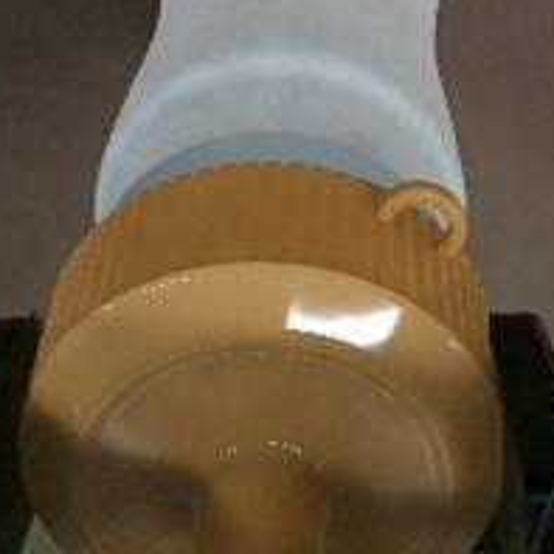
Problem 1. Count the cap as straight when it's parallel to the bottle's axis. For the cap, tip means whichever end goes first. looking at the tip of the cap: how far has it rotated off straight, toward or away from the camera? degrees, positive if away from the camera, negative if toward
-4°
